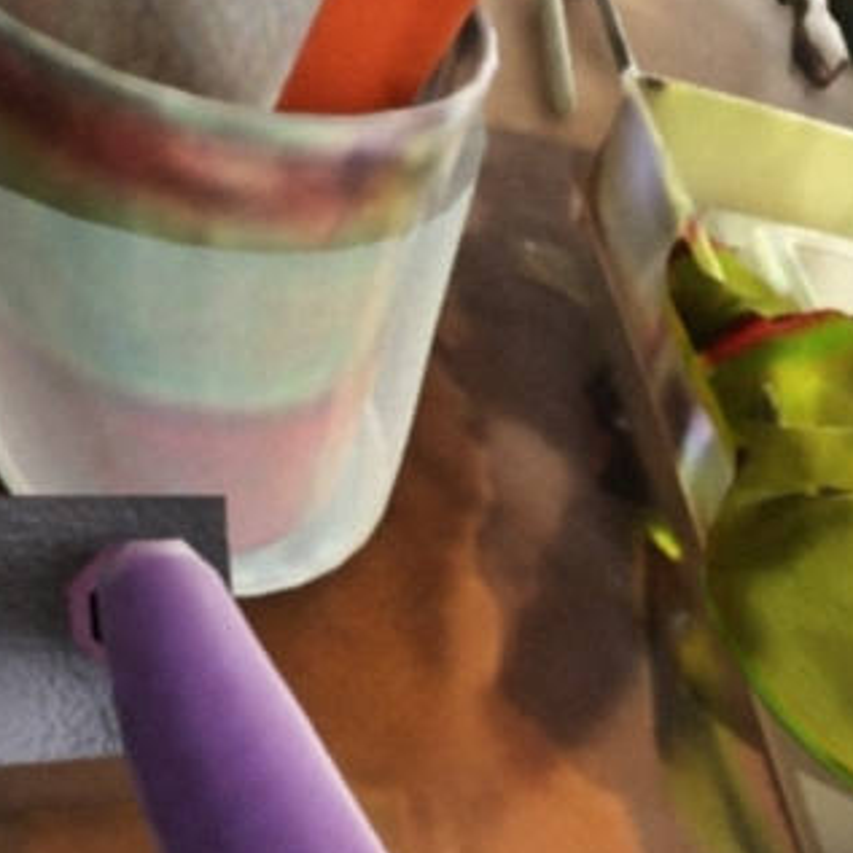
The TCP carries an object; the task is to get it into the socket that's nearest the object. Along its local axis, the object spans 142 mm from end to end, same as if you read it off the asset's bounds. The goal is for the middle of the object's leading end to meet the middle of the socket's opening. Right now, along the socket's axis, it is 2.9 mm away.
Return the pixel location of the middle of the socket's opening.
[134, 610]
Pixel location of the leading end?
[158, 597]
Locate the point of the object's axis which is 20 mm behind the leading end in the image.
[191, 680]
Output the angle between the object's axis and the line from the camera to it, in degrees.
21
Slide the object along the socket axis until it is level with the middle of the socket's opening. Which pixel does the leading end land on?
[159, 598]
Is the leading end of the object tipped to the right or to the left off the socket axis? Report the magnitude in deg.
7° left
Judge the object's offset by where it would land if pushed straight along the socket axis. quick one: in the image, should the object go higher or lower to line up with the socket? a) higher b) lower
b
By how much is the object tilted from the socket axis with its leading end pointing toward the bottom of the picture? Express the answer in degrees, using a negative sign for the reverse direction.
-22
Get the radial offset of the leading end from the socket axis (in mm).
3
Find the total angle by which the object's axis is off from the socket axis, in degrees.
23
